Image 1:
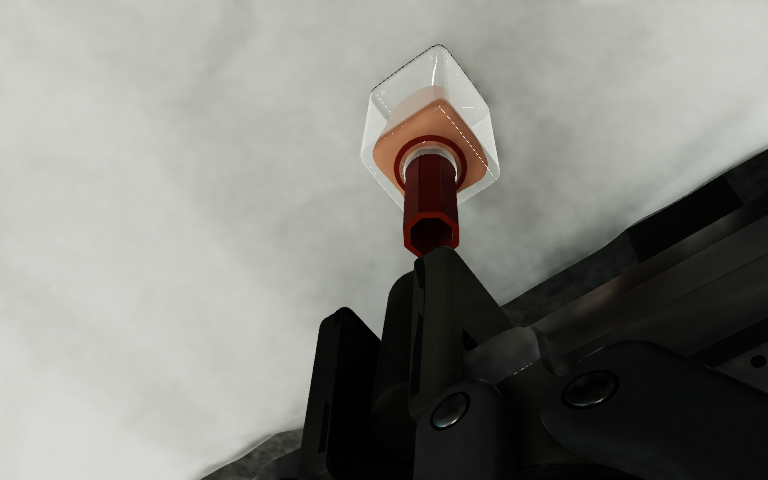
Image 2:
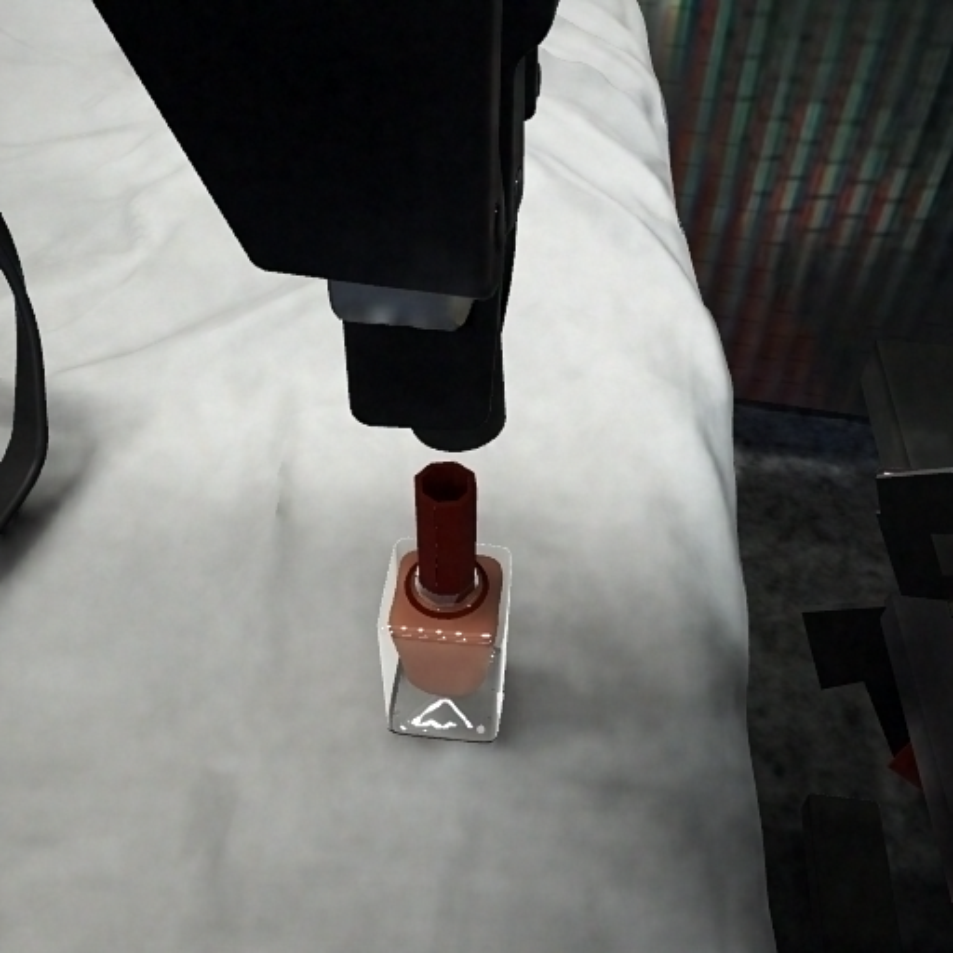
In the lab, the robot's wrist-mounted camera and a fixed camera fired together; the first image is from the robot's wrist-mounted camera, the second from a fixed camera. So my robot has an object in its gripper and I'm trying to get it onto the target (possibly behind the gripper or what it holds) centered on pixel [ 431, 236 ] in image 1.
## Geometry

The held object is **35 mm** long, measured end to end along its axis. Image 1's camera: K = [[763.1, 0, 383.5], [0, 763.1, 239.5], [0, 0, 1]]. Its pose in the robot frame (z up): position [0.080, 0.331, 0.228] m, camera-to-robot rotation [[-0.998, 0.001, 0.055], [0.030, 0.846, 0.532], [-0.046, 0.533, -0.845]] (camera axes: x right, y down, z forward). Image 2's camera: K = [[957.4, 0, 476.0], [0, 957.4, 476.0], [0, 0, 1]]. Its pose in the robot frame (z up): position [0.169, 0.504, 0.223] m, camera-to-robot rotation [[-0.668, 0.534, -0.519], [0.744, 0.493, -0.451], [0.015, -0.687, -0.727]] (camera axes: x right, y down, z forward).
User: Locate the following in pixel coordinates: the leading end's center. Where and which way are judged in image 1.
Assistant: (430,303)
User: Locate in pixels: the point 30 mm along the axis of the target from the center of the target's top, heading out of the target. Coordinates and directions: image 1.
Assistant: (432,323)
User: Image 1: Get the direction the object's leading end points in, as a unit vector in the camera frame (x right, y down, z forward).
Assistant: [0.09, -0.47, 0.88]
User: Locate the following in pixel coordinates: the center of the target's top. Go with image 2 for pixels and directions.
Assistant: (445,483)
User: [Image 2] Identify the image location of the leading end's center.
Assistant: (458,420)
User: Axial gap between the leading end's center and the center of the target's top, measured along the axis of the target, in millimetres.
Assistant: 19.3 mm
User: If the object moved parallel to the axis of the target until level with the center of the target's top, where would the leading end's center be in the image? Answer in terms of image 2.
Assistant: (458,493)
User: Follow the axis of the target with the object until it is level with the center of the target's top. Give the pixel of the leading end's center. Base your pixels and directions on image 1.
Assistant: (429,250)
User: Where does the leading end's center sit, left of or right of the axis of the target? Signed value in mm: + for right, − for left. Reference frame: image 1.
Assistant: -0.3
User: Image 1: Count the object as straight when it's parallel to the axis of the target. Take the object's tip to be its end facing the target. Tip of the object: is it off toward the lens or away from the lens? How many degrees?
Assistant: Away from the lens, 4°
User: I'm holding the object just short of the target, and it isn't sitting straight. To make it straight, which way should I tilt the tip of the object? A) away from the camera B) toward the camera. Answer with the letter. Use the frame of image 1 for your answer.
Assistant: B
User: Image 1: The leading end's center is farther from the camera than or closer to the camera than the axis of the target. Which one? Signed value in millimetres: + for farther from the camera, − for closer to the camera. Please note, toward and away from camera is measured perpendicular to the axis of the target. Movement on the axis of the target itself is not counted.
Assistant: 3.6
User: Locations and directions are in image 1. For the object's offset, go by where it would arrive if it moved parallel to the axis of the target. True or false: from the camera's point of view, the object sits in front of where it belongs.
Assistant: False
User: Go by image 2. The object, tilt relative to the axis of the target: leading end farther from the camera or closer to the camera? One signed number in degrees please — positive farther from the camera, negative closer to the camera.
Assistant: -1
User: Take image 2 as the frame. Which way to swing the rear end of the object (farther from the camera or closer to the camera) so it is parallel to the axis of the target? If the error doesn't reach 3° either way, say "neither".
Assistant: neither
